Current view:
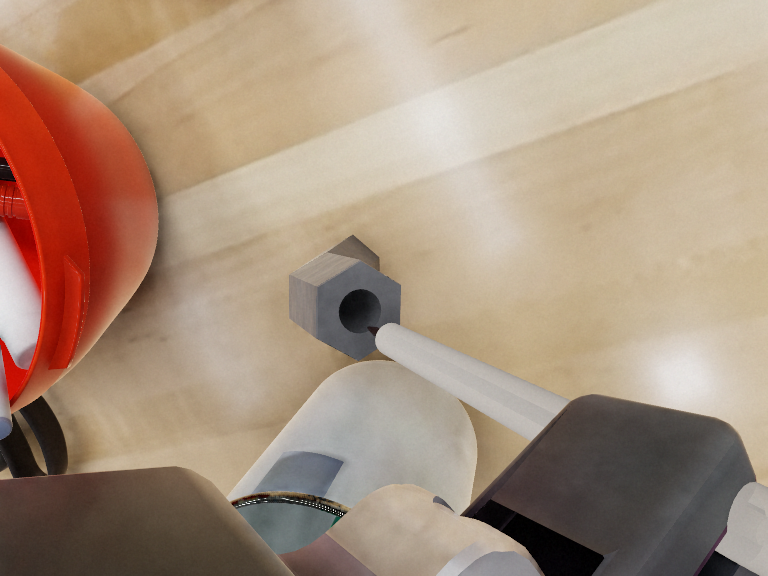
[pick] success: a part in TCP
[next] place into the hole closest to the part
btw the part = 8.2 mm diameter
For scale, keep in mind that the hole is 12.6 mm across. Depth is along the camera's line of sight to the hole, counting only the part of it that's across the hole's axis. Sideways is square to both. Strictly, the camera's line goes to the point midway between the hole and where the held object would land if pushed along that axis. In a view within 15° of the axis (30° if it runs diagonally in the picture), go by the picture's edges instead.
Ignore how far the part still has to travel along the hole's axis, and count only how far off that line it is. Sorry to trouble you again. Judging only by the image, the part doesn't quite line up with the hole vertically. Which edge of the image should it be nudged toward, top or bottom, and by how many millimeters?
Top, 3.0 mm

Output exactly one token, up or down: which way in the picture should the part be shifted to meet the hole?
up

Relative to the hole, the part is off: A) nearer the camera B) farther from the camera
B
